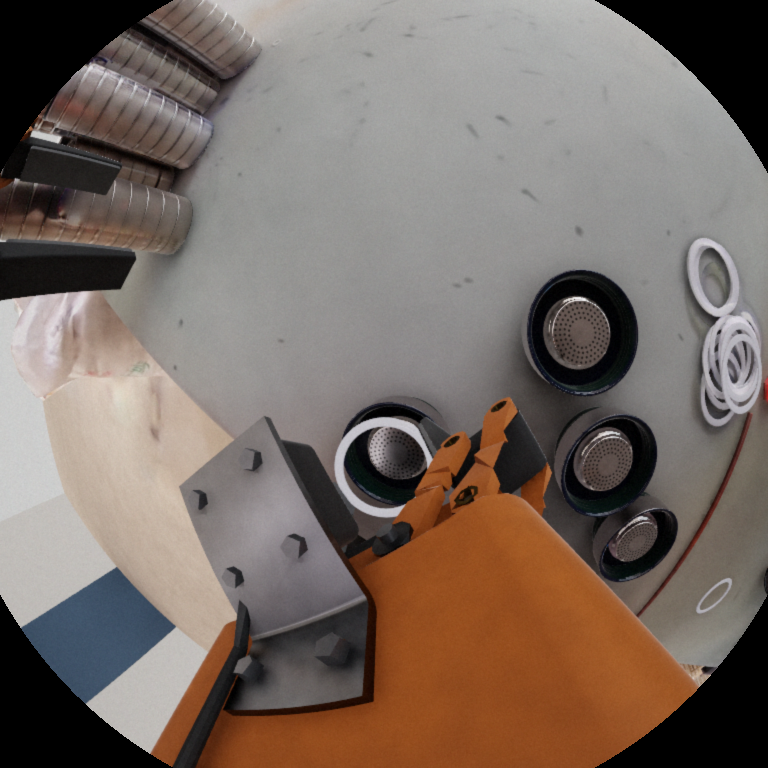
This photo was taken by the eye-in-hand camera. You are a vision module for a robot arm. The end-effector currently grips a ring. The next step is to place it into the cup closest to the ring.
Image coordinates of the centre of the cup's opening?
[393, 457]

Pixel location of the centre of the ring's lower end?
[384, 468]

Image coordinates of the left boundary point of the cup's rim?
[343, 451]

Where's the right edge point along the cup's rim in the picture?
[447, 463]

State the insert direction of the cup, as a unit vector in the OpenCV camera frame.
[0.29, -0.17, 0.94]

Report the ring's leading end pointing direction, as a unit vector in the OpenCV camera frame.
[0.13, 0.10, 0.99]

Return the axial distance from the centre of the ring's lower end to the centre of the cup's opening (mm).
9.9

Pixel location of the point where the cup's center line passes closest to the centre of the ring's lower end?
[388, 464]

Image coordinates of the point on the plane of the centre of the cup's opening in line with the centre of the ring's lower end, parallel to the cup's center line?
[389, 461]

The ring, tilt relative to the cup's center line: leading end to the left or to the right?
Left

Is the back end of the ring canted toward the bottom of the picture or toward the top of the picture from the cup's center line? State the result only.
Up

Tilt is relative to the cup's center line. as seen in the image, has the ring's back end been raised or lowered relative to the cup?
it's been raised.

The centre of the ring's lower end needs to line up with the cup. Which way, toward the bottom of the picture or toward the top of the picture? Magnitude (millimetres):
2.7 mm up

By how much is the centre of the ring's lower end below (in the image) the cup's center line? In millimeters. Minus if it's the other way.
2.7
